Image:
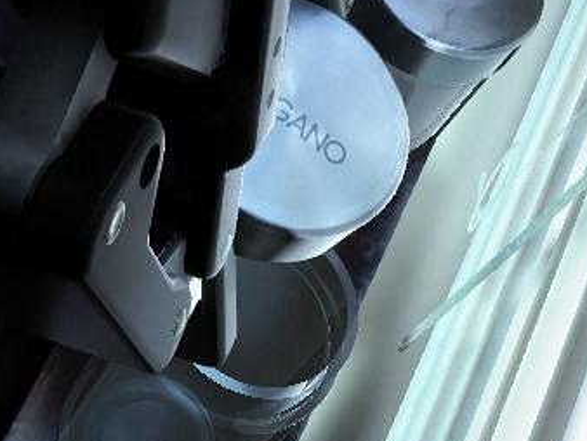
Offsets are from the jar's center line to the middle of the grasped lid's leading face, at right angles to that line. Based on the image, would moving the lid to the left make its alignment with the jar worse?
Yes
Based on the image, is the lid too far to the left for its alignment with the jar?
Yes
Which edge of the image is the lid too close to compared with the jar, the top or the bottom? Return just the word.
top
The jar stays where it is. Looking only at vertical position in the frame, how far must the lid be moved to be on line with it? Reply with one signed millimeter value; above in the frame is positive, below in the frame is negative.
-14 mm
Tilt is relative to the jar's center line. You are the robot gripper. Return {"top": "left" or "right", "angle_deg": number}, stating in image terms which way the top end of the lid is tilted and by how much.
{"top": "right", "angle_deg": 6}
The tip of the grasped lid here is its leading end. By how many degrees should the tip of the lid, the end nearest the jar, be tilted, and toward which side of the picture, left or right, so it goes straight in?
6° to the right
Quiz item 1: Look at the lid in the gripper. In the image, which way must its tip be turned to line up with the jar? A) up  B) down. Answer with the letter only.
B
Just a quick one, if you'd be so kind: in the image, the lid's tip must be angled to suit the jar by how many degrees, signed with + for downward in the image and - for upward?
+2°
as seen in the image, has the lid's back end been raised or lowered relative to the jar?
it's been lowered.
